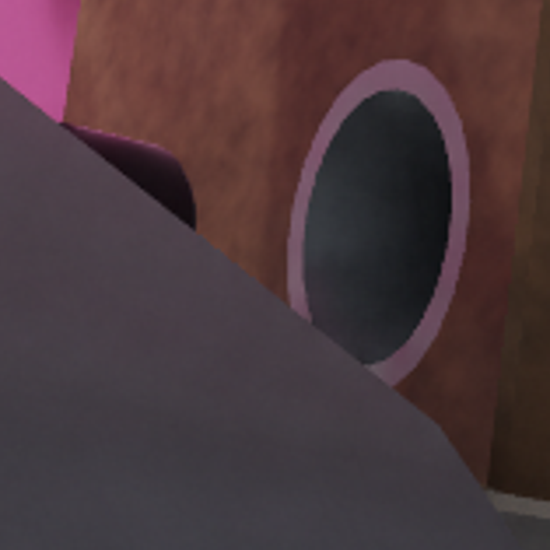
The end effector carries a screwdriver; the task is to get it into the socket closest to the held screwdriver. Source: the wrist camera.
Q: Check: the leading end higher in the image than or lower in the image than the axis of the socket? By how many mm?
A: 2.1 mm lower
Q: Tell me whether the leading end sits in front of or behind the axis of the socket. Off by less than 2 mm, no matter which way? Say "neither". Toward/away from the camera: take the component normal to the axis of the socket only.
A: neither
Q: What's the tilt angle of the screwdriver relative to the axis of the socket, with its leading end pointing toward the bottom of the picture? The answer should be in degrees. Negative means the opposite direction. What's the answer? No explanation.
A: -1
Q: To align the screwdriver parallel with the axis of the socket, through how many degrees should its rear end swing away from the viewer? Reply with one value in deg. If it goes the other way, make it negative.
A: 7
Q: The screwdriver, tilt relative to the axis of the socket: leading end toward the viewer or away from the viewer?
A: Away
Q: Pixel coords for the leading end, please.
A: [154, 232]
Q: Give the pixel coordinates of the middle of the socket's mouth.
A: [374, 226]
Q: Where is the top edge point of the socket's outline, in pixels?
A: [399, 87]
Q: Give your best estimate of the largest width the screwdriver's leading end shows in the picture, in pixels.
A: 175
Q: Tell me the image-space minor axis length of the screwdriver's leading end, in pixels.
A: 95
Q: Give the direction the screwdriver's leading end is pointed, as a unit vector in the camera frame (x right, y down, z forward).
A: [0.89, 0.22, 0.41]
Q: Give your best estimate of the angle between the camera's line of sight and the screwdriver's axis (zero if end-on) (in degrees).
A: 56
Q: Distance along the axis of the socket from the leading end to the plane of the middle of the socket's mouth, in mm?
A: 10.2 mm
